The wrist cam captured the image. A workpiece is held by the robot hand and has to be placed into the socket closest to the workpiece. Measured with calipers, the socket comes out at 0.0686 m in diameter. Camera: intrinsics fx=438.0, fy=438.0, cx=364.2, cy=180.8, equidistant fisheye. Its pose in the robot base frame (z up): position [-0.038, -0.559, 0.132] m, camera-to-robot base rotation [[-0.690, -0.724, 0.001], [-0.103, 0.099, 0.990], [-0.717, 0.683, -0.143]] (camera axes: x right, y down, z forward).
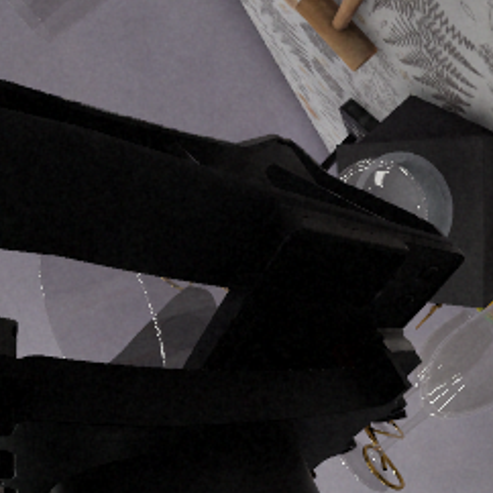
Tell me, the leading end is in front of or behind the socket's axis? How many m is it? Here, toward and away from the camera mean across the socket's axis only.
In front, 0.0052 m
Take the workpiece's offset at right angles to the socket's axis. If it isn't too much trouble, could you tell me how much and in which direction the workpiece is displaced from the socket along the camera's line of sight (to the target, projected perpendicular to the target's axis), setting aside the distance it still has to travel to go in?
5.2 mm toward the camera
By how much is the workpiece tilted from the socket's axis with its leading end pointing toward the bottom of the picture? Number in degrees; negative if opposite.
-4
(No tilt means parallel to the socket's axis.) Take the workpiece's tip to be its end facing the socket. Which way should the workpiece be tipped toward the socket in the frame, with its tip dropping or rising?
dropping
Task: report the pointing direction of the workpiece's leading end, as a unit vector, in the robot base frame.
[-0.21, 0.85, -0.47]
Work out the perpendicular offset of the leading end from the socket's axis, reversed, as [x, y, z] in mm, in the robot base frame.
[1.3, 3.3, 3.9]
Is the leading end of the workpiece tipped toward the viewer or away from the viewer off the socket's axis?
Away
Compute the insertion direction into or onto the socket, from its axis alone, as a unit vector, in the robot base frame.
[-0.34, 0.77, -0.54]
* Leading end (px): (376, 211)
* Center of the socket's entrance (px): (399, 208)
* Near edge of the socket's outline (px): (443, 199)
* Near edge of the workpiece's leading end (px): (426, 201)
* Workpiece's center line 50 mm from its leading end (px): (340, 226)
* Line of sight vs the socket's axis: 29°
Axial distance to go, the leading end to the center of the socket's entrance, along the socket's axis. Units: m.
Unclear from this far: probably 0.0160 to 0.0480 m. A closer look would settle it.
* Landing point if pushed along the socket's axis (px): (405, 206)
